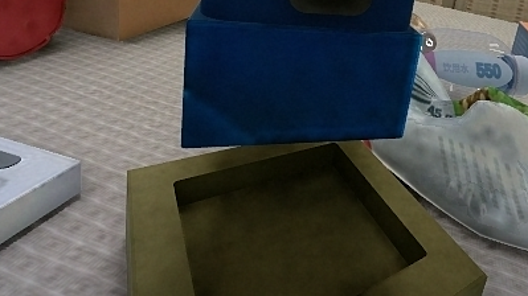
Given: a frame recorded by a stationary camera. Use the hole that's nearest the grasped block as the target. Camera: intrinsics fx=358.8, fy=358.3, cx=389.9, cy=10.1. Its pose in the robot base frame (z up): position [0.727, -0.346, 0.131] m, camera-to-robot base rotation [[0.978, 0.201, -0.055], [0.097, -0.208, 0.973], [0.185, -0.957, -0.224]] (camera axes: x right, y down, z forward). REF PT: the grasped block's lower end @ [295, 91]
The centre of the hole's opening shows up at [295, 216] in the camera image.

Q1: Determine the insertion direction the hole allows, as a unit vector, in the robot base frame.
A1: [0.00, 0.00, -1.00]
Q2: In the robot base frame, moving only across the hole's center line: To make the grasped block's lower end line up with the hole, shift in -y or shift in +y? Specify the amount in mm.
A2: -y, 20.2 mm
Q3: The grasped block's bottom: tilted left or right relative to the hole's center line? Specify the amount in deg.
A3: right, 1 deg
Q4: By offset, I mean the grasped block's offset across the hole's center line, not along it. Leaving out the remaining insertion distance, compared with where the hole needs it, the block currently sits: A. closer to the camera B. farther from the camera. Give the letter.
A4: B
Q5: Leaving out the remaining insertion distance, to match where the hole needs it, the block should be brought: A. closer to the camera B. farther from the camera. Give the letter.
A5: A
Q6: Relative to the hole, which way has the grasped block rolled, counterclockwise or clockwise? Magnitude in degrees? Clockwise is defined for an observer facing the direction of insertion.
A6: clockwise, 18 deg
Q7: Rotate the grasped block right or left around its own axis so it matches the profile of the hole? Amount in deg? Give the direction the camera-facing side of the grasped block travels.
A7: right, 18 deg
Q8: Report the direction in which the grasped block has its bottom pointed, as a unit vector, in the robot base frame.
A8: [0.01, 0.00, -1.00]
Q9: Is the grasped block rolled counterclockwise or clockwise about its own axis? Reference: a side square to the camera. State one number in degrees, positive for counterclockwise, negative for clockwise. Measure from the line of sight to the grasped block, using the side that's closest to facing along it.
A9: 8
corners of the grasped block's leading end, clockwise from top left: [211, 55], [357, 60], [404, 138], [179, 148]
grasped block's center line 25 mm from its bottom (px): [302, 28]
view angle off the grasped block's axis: 63 deg
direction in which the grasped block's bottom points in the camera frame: [-0.17, 0.96, 0.23]
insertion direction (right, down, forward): [-0.18, 0.96, 0.22]
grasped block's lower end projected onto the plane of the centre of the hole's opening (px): [284, 170]
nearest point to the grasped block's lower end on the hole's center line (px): [309, 126]
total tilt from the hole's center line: 1 deg
